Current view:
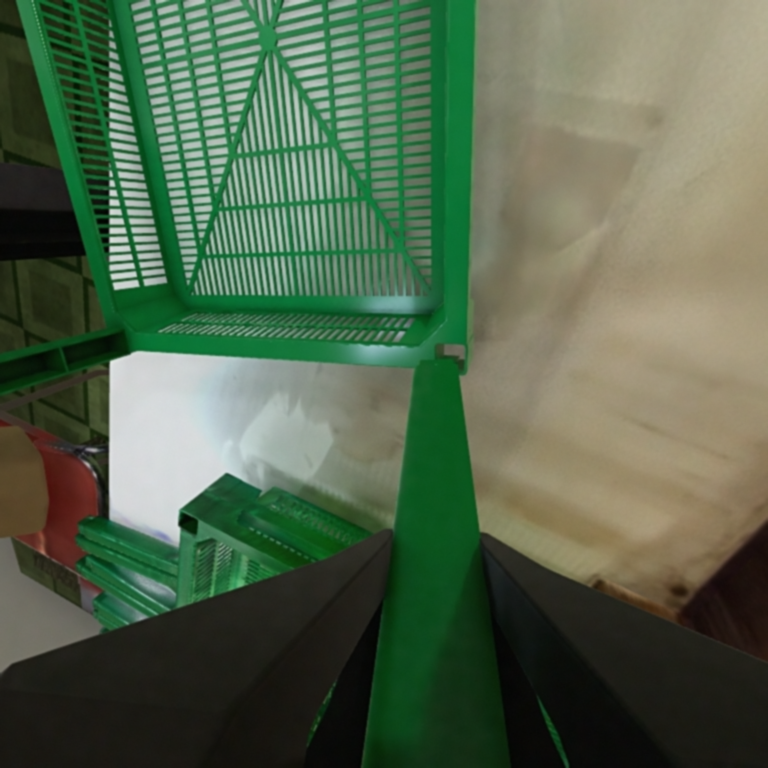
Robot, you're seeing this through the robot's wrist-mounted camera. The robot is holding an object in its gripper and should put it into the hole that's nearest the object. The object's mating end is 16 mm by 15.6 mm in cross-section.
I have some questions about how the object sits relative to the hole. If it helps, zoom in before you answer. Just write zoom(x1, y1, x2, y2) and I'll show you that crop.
zoom(350, 310, 490, 450)
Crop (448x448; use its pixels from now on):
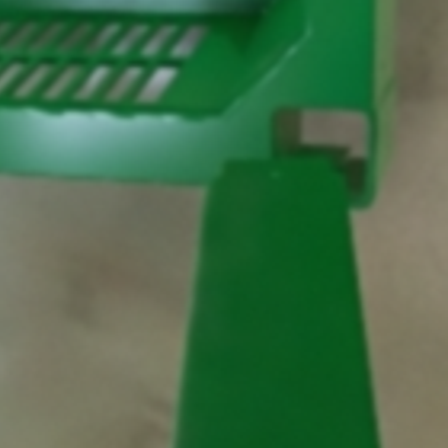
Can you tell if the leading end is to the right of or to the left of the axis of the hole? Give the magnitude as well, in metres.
Left, 0.0003 m
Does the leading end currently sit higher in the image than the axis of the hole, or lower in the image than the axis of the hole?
Higher
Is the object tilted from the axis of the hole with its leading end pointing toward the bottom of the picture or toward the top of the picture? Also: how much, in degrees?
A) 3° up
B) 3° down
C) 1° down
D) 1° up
A
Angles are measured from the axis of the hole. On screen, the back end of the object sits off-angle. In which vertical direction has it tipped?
Down
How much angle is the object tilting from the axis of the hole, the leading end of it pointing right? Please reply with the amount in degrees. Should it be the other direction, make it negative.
-12
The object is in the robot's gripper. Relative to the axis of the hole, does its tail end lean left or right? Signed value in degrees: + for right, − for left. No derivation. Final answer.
12
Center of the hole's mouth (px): [319, 155]
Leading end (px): [274, 207]
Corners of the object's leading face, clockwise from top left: [219, 158], [328, 156], [328, 255], [222, 256]
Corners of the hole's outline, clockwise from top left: [272, 107], [368, 111], [365, 203], [272, 197]
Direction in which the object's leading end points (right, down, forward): [0.11, -0.40, 0.91]
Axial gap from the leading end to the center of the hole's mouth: 0.0353 m
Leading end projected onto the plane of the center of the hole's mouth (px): [318, 141]
